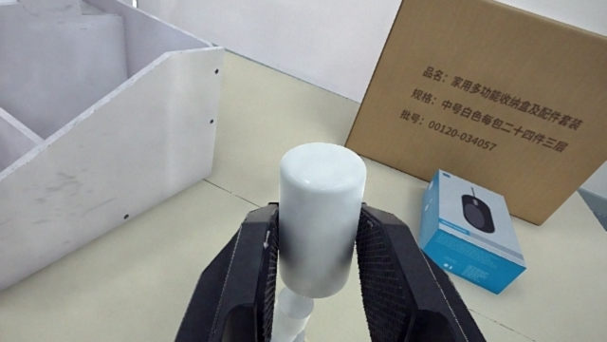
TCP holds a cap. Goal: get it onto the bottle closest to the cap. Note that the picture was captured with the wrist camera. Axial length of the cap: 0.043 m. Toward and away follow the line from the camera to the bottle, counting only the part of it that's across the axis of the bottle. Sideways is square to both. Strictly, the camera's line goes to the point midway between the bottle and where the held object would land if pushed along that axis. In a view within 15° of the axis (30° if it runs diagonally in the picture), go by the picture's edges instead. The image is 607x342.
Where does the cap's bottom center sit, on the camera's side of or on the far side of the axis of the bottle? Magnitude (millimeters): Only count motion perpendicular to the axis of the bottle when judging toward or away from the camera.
1 mm to the camera's side

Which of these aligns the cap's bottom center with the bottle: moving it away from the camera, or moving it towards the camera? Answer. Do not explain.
Away

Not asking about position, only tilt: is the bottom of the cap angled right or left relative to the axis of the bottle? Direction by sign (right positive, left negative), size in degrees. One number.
12.4

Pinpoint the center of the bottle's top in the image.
(296, 299)

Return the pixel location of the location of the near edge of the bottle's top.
(289, 316)

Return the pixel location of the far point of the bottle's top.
(303, 285)

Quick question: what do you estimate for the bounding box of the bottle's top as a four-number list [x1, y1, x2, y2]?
[278, 283, 314, 318]

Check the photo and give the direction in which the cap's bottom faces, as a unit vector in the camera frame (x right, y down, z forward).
[-0.04, 0.83, 0.55]

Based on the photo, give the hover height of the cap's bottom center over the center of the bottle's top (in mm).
23

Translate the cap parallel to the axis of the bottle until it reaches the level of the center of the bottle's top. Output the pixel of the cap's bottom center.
(297, 304)

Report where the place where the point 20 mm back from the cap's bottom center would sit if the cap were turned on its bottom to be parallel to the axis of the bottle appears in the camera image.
(332, 227)
